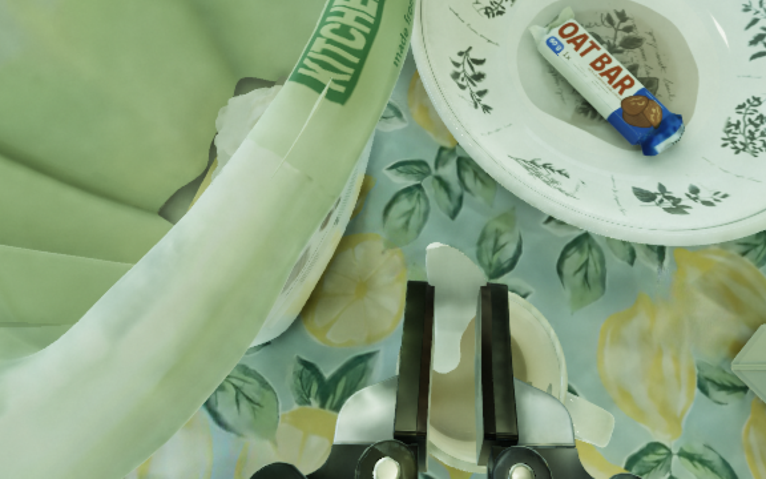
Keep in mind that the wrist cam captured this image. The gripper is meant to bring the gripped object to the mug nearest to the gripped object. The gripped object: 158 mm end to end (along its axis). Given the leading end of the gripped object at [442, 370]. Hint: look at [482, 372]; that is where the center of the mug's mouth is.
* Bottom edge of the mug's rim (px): [484, 464]

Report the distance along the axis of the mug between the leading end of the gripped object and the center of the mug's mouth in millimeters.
Unclear when looking along the axis: probably 0 to 13 mm. A side view would help.

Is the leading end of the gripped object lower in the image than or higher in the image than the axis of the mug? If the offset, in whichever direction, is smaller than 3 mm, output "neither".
neither

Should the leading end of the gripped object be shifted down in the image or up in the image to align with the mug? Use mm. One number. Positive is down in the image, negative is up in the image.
0.8
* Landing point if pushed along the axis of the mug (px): [442, 371]

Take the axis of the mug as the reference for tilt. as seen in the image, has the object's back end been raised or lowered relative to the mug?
it's been raised.
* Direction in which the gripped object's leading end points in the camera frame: [-0.05, 0.51, 0.86]
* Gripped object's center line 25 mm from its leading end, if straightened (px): [444, 369]

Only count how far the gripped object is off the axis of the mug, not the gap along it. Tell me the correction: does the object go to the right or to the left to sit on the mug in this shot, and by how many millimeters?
To the right, 19.4 millimeters

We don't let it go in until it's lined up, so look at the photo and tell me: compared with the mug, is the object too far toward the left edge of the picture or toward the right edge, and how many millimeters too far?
Toward the left edge, 19.4 mm
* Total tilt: 8 deg
